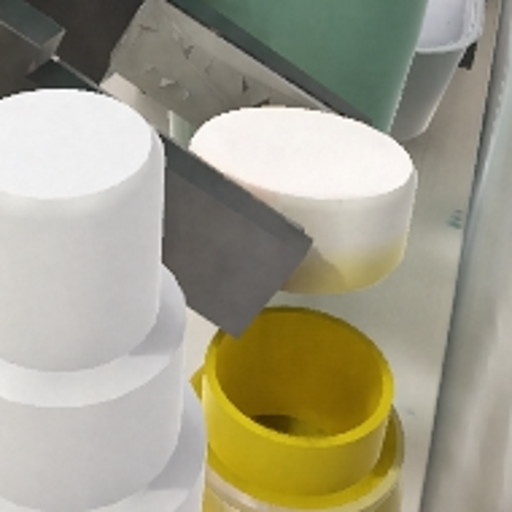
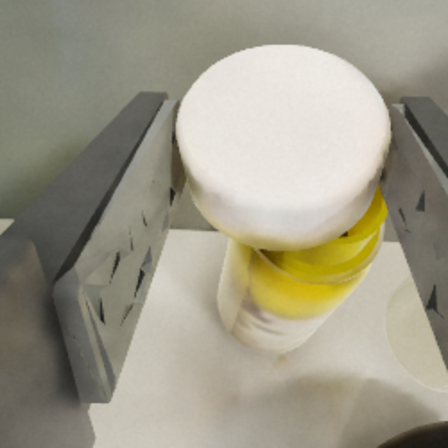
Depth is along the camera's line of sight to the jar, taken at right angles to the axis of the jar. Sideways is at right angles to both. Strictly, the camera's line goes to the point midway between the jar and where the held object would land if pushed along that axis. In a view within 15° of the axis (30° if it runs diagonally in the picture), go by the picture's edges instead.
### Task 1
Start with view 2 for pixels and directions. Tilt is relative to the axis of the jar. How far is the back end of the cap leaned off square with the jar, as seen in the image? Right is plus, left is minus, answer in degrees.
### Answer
-9.2°
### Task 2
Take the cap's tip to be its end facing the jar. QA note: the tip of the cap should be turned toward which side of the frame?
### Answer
Left
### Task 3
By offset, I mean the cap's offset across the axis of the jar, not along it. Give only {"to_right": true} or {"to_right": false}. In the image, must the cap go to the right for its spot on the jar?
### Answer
{"to_right": true}
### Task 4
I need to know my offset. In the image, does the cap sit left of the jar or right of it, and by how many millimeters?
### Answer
Left of it, 9.2 mm
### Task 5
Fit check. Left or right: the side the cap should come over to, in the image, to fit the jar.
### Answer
Right
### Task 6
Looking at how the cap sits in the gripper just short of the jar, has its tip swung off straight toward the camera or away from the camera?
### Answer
Its tip has swung 3.9° away from the camera.
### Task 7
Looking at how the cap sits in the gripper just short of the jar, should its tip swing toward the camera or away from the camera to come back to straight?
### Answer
Its tip should swing 3.9° toward the camera.
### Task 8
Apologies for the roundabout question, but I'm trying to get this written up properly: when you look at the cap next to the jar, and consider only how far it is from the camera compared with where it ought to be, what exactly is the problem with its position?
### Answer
It's too close to the camera
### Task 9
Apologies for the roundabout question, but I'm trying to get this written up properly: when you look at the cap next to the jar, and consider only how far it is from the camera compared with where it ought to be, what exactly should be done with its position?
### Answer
Move it farther from the camera
